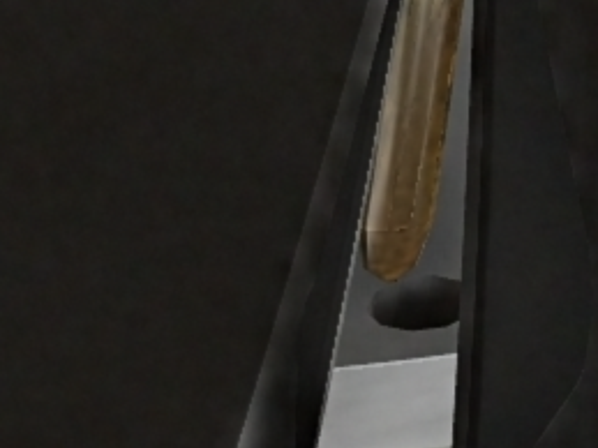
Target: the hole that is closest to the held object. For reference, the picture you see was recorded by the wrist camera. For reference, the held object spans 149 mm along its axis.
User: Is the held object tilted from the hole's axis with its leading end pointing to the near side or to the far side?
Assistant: near side
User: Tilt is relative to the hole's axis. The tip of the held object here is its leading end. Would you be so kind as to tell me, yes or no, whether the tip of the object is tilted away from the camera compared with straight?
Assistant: No
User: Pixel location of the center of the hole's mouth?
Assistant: (423, 302)
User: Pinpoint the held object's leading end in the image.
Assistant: (388, 276)
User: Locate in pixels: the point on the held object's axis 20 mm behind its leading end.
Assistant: (406, 159)
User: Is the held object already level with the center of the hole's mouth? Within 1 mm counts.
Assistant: no
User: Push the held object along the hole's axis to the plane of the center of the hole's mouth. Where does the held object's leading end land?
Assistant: (384, 297)
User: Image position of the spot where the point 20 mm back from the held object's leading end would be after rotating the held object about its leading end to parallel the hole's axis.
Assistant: (406, 179)
